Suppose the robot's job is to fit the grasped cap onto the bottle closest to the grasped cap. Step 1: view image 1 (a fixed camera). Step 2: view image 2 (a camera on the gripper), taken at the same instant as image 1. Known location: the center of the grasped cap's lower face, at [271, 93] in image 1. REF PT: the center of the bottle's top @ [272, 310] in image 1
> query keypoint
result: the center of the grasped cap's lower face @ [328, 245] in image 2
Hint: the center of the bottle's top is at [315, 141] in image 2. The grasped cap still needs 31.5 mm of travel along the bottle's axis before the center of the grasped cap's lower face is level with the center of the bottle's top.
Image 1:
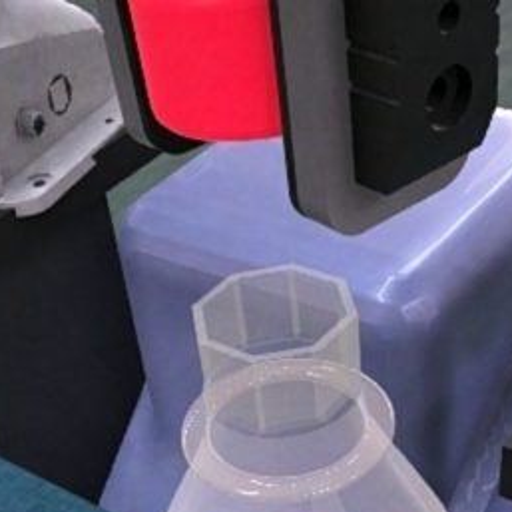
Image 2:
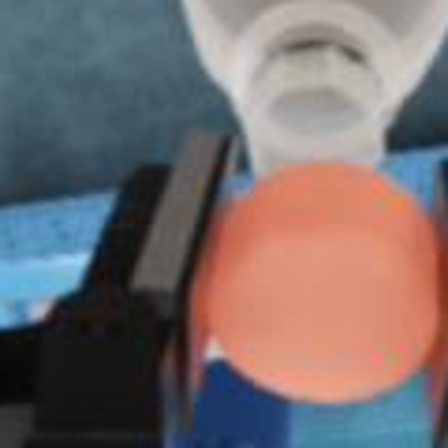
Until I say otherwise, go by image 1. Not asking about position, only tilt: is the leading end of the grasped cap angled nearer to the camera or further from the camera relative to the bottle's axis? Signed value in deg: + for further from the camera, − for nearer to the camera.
-3

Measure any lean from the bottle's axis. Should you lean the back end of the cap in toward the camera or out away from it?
toward

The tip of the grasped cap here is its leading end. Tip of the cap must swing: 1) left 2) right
1

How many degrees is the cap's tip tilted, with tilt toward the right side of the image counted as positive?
2°

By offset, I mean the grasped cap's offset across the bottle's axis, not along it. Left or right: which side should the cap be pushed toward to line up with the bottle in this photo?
left

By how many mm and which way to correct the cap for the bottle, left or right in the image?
2.8 mm left

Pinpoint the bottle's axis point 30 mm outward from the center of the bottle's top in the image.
[250, 108]

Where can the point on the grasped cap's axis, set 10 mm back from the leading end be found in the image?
[260, 8]

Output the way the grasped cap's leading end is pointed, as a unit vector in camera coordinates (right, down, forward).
[0.19, 0.75, 0.63]

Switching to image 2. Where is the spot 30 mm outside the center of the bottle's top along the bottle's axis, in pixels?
[314, 251]

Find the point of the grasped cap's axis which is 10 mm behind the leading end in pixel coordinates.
[324, 291]

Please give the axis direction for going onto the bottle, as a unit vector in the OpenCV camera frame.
[-0.05, -0.58, 0.81]

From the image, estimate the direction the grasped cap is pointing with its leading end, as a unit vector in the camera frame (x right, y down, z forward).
[0.02, -0.57, 0.82]

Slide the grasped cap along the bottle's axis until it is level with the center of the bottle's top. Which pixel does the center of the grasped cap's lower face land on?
[326, 131]

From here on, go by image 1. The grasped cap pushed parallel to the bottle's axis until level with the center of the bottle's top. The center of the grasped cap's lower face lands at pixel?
[292, 308]
